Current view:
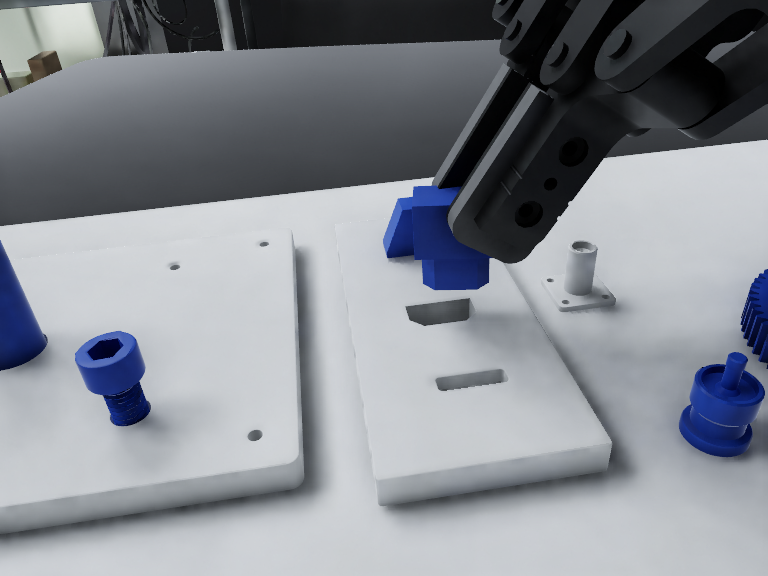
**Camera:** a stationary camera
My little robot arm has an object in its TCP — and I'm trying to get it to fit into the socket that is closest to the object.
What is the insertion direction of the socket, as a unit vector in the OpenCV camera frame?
[0.06, 0.84, 0.54]
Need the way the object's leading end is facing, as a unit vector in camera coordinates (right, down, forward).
[0.07, 0.84, 0.54]
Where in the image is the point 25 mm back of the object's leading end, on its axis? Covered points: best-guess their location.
(454, 195)
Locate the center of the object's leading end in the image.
(455, 280)
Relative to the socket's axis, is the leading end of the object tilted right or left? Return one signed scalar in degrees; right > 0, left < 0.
1
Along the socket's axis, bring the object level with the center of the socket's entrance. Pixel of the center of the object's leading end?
(455, 309)
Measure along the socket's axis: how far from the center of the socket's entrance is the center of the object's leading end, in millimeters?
10 mm
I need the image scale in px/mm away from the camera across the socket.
2.1
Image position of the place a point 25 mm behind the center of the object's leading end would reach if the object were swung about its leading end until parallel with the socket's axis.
(456, 195)
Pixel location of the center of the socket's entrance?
(441, 312)
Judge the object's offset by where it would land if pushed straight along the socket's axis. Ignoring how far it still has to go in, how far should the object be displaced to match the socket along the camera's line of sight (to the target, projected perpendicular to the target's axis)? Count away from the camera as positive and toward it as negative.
-1 mm
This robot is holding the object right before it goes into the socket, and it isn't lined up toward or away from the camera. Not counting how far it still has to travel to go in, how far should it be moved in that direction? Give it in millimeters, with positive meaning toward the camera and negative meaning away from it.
+1 mm
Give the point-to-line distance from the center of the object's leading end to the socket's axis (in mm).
4 mm
